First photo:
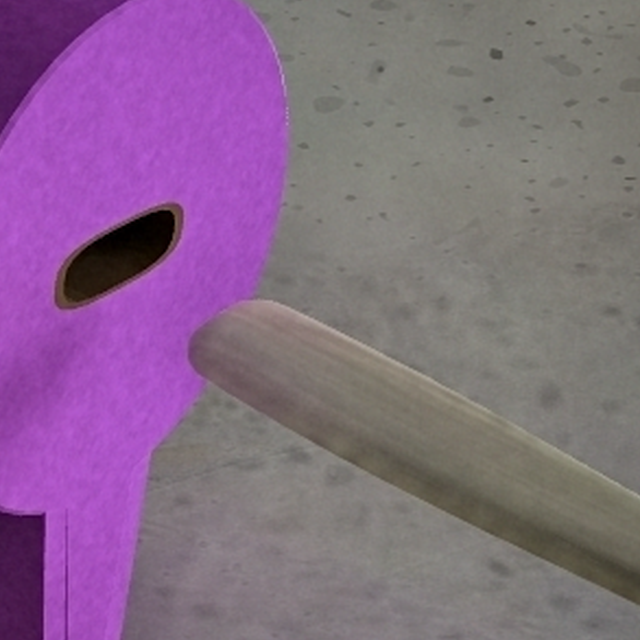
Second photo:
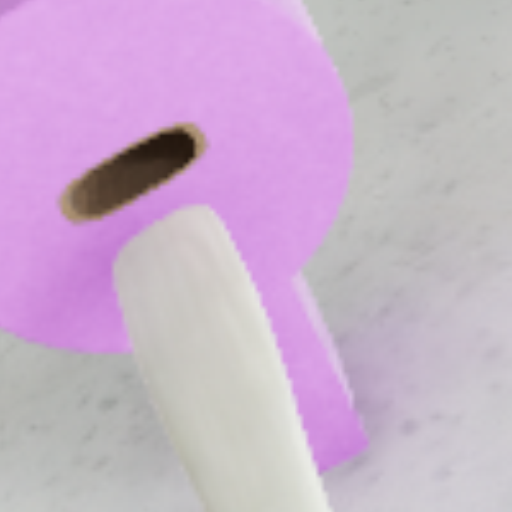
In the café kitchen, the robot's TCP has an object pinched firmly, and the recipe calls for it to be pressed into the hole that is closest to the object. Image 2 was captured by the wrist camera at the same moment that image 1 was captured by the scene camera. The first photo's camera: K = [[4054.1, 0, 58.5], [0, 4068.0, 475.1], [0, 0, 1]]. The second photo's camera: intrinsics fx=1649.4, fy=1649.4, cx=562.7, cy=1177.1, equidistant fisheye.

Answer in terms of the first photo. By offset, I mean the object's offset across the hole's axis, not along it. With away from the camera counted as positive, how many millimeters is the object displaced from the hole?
3.2 mm

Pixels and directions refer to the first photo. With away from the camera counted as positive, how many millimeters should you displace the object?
-3.2 mm

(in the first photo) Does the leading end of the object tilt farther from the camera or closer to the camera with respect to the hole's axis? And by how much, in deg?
4 degrees closer

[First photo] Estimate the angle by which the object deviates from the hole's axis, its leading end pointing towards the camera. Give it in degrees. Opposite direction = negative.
4

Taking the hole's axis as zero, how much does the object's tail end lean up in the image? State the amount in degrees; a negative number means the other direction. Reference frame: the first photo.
-4

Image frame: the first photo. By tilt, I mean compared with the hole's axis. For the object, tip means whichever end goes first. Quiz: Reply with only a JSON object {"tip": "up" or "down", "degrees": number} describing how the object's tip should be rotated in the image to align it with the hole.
{"tip": "down", "degrees": 4}

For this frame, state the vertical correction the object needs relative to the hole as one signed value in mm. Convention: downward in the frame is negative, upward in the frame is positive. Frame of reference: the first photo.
+3.1 mm

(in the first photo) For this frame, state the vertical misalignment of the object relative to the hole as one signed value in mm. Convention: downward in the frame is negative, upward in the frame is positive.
-3.1 mm
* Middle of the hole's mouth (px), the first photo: (119, 255)
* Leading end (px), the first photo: (213, 324)
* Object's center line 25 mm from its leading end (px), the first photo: (371, 410)
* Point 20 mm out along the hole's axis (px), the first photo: (242, 311)
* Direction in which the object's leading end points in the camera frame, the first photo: [-0.78, -0.45, 0.45]
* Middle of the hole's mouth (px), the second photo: (132, 173)
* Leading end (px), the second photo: (160, 229)
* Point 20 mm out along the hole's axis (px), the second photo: (144, 228)
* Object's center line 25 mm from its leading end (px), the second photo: (191, 315)
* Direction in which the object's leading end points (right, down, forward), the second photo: [-0.34, -0.87, 0.35]
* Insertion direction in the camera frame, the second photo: [-0.28, -0.86, 0.43]
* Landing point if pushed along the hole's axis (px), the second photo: (150, 188)
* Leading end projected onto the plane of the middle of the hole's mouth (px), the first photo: (122, 282)
